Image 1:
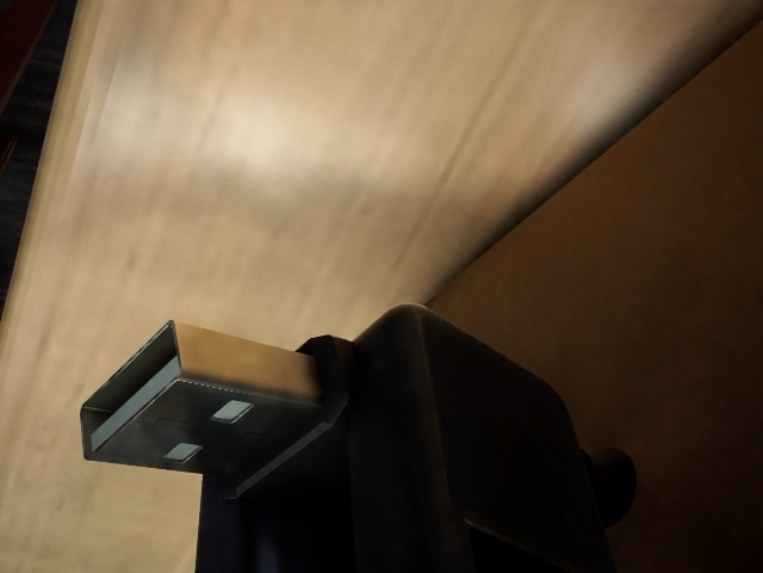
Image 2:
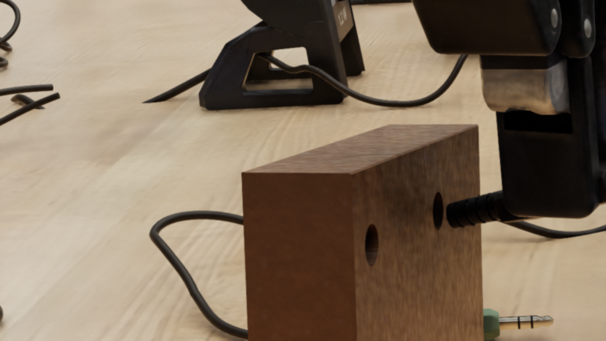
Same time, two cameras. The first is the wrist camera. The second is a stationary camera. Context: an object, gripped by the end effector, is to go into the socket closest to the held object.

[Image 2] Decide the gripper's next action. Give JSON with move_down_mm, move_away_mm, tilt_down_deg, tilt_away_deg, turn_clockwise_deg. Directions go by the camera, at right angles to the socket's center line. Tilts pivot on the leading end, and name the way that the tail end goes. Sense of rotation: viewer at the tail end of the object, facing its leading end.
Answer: {"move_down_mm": -1.2, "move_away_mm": -2.3, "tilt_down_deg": 12, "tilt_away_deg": 14, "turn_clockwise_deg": 0}
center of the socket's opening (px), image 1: (605, 487)
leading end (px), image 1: (572, 475)
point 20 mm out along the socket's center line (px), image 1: (464, 437)
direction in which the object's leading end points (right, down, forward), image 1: [0.68, 0.25, 0.69]
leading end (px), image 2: (451, 216)
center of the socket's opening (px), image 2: (438, 211)
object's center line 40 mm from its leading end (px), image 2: (600, 182)
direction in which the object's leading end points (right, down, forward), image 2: [-0.81, 0.21, 0.55]
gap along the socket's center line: 2.7 mm
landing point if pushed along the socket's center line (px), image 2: (440, 216)
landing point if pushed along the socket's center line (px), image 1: (589, 481)
